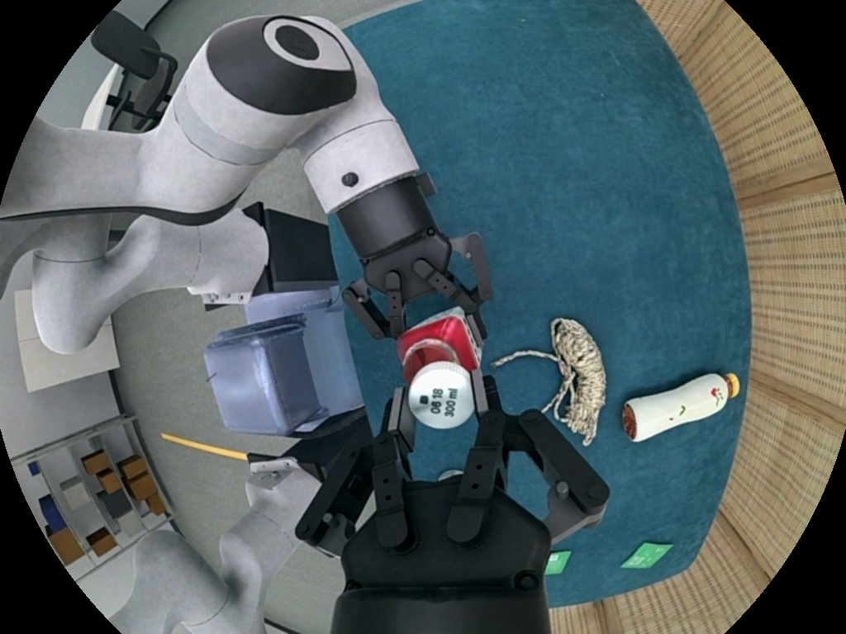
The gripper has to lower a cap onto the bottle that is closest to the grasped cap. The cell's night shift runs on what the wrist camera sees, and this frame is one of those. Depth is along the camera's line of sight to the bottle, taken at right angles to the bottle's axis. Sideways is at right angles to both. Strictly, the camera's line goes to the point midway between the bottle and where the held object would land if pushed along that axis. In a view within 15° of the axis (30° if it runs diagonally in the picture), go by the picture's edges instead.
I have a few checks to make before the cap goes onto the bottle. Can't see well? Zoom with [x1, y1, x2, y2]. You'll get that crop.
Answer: [360, 280, 540, 460]
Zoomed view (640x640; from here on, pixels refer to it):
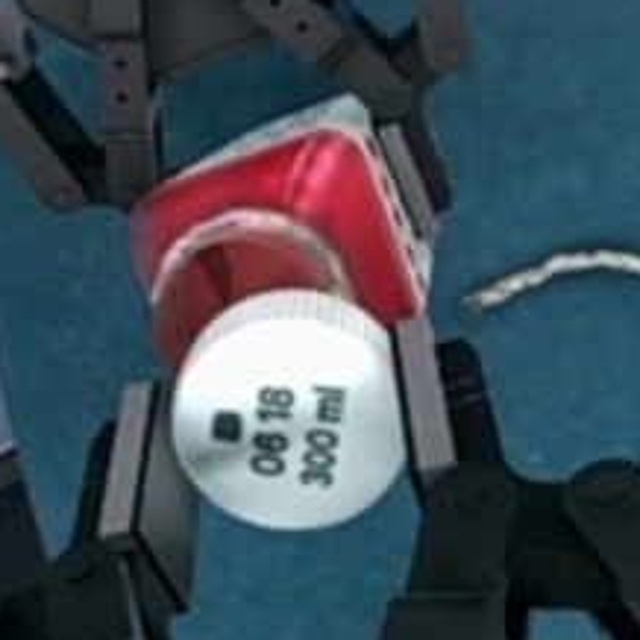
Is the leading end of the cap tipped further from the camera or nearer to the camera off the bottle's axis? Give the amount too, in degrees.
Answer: 2° nearer
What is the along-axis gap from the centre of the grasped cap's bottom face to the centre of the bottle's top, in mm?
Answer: 29.2
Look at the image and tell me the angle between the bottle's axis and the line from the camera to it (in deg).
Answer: 20
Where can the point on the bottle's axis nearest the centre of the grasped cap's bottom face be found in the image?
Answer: [219, 353]
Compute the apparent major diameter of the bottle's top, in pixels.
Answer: 205
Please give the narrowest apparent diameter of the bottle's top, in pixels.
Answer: 192
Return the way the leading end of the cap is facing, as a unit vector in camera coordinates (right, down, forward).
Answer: [0.14, -0.21, 0.97]
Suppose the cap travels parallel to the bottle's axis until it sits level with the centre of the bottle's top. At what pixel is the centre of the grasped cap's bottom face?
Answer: [319, 340]
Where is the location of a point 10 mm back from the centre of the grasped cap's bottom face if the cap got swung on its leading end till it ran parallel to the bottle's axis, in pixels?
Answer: [287, 408]
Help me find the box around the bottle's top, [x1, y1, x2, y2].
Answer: [152, 208, 354, 404]
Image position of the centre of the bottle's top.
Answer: [251, 309]
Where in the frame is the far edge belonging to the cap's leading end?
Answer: [246, 468]
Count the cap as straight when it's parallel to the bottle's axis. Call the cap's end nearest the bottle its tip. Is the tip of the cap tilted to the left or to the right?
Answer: The tip is tilted to the left.
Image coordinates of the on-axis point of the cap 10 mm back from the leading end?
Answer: [292, 413]
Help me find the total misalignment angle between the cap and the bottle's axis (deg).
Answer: 7
